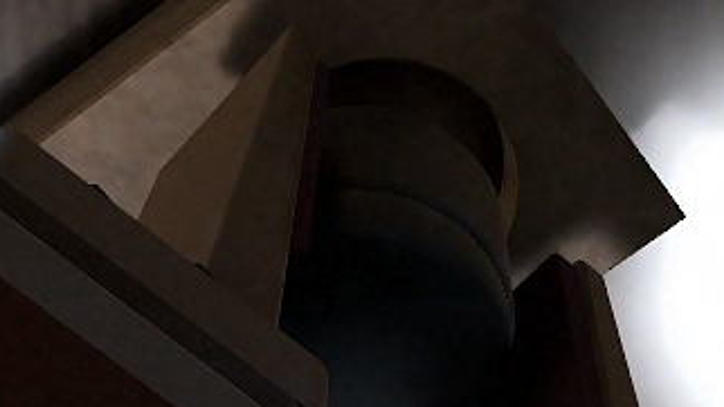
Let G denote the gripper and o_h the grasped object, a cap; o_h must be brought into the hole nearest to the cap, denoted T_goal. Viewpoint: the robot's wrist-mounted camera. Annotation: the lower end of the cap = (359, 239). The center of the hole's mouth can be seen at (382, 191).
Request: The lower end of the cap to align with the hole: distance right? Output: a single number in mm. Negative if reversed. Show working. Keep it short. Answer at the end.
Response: Leading end at (359, 239), hole at (382, 191)
Gap along the axis ≈ 19.3 mm
Pushed straight in, it lands at (347, 190)
Its miss has a component of 33.4 px left
Scale that way ≈ 8.43 px/mm
Offset = 33.4 / 8.43 = 4.0 mm
Final answer: 4.0
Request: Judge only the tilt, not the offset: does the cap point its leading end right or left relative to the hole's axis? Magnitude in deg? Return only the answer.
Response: 8° right
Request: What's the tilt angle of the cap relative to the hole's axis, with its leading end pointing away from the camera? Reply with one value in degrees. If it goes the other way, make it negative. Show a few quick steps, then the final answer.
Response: Leading end at (359, 239)
20 mm back along its center line: (354, 332)
If it were straight, that would be at (374, 301)
The difference has a component of 25.1 px away from the camera
At about 9.69 px/mm, that's 25.1 / 9.69 = 2.6 mm
Its back end leans asin(2.6 / 20) = 7° that way, so its leading end points towards the camera
Final answer: -7
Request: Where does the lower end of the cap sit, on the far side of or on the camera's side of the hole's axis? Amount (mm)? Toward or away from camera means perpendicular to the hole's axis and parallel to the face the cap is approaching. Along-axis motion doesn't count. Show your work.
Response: Leading end at (359, 239), hole at (382, 191)
Gap along the axis ≈ 19.3 mm
Pushed straight in, it lands at (347, 190)
Its miss has a component of 9.5 px towards the camera
Scale that way ≈ 8.07 px/mm
Offset = 9.5 / 8.07 = 1.2 mm
Final answer: 1.2 mm to the camera's side
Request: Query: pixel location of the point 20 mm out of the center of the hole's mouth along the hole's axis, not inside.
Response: (398, 241)
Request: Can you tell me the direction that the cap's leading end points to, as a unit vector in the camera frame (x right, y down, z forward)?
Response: [0.09, -0.42, 0.90]
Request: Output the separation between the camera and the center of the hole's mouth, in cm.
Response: 20.3 cm
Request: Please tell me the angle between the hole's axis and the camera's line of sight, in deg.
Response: 17
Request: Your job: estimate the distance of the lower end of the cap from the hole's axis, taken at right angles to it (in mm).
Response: 4.1
